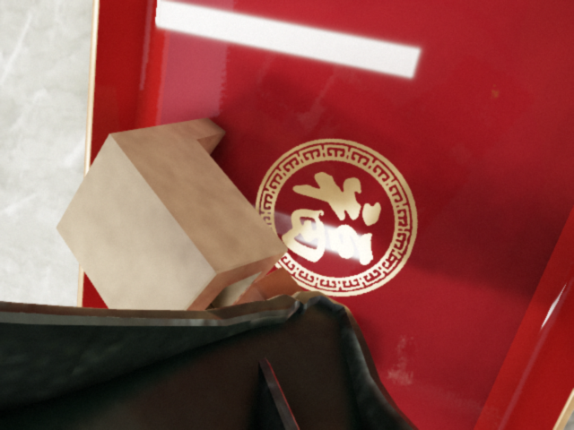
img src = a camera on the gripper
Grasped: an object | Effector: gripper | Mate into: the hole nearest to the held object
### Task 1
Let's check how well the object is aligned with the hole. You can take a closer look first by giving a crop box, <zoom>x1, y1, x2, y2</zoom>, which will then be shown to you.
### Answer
<zoom>160, 170, 360, 370</zoom>
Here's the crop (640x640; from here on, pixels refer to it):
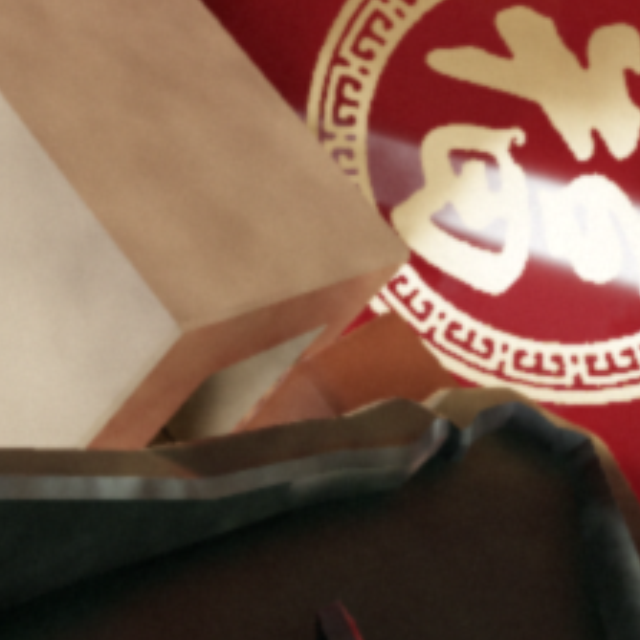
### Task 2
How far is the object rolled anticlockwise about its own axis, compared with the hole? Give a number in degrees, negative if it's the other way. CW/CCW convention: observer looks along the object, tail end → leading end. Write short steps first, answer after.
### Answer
Across its leading end, its midline runs from [219, 468] to [347, 314]
Matched to the hole, that would run from [219, 468] to [347, 314]
So it's rolled about 0°
Answer: 0
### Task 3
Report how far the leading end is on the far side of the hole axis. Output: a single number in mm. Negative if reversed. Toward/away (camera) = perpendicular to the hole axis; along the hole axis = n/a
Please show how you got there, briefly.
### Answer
Leading end at [281, 394], hole at [204, 422]
Gap along the axis ≈ 4.0 mm
Pushed straight in, it lands at [250, 354]
Its miss has a component of 24.9 px nearer to the camera
Scale that way ≈ 2.88 px/mm
Offset = 24.9 / 2.88 = 8.6 mm
Answer: -8.6
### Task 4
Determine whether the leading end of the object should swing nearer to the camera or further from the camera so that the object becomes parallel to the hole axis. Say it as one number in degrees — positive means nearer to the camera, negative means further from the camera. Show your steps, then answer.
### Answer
If it were straight, the object would be seen about 78° from end-on
It's seen about 74° from end-on
Its tail end leans 78 - 74 = 4° nearer to the camera, so its leading end points further from the camera
Answer: 4
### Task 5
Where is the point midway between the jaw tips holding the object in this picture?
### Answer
[323, 472]
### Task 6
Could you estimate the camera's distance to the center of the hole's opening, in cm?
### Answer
12.6 cm
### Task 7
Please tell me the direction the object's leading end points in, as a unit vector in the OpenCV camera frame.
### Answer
[-0.62, -0.70, 0.35]
